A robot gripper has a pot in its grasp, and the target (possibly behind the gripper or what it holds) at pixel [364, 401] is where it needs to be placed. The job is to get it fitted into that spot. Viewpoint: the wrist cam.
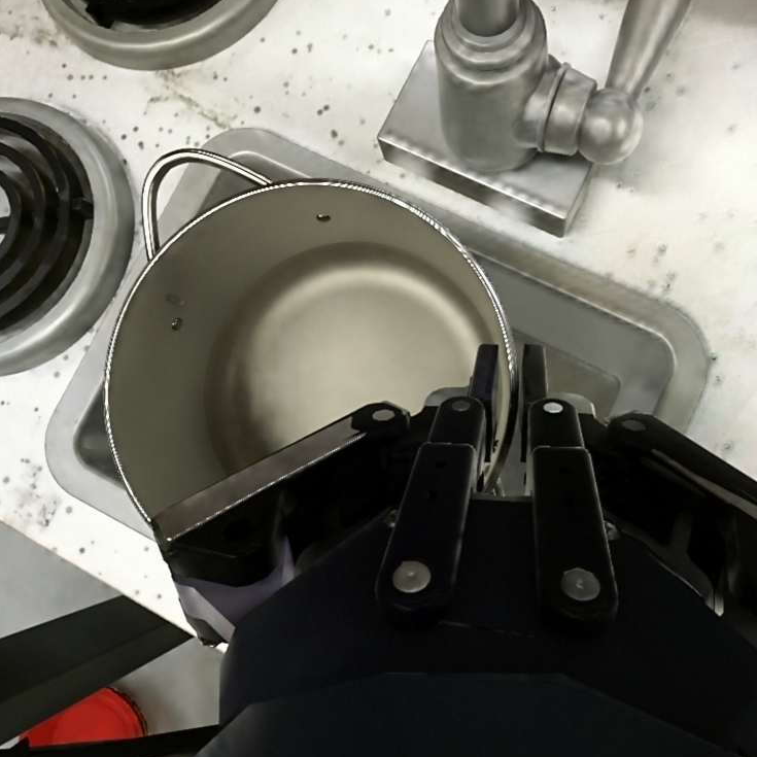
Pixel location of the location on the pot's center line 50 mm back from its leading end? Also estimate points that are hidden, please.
(318, 387)
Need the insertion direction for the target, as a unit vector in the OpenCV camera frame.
[0.08, 0.11, 0.99]
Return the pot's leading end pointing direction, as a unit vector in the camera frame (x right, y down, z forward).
[0.07, 0.04, 1.00]
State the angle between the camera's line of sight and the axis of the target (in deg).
17 deg
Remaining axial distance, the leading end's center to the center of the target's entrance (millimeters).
8.2 mm
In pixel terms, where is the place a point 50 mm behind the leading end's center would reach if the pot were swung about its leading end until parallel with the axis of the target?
(318, 376)
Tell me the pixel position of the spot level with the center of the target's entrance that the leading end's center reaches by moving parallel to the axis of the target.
(367, 395)
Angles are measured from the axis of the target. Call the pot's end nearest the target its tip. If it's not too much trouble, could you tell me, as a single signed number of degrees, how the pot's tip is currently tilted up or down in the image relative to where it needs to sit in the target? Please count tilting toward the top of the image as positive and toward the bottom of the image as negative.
+4°
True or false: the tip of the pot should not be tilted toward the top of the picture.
True
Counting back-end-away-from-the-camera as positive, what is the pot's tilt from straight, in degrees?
-2 degrees
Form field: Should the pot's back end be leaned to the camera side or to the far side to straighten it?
The back end should be leaned 2° to the far side.
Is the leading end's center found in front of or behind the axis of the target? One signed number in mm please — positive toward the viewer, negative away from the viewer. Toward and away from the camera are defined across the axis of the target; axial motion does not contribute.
0.5
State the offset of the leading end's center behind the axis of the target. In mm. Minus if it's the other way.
-0.5
